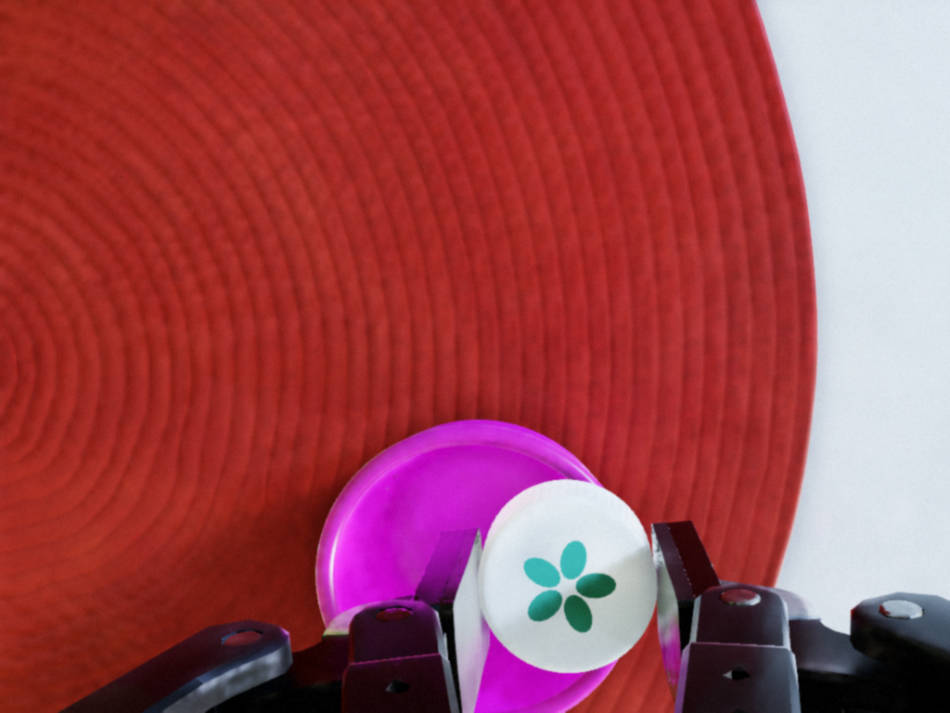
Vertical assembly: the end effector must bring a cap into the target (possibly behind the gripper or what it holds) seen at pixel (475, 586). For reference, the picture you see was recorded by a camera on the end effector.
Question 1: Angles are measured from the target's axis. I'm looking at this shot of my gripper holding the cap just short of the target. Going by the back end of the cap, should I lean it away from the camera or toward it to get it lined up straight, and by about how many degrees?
Away from the camera, 5°
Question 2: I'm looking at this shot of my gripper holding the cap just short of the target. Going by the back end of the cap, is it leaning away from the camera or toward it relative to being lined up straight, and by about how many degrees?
Toward the camera, 5°
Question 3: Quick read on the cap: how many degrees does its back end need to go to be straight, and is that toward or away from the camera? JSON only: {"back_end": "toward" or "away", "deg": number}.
{"back_end": "away", "deg": 5}
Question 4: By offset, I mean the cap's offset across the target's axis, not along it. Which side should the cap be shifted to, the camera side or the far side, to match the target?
The far side, 8 mm.
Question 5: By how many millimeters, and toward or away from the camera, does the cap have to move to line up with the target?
8 mm away from the camera.
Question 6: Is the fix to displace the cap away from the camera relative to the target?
Yes
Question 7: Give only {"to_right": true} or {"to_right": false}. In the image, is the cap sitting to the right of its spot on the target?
{"to_right": true}
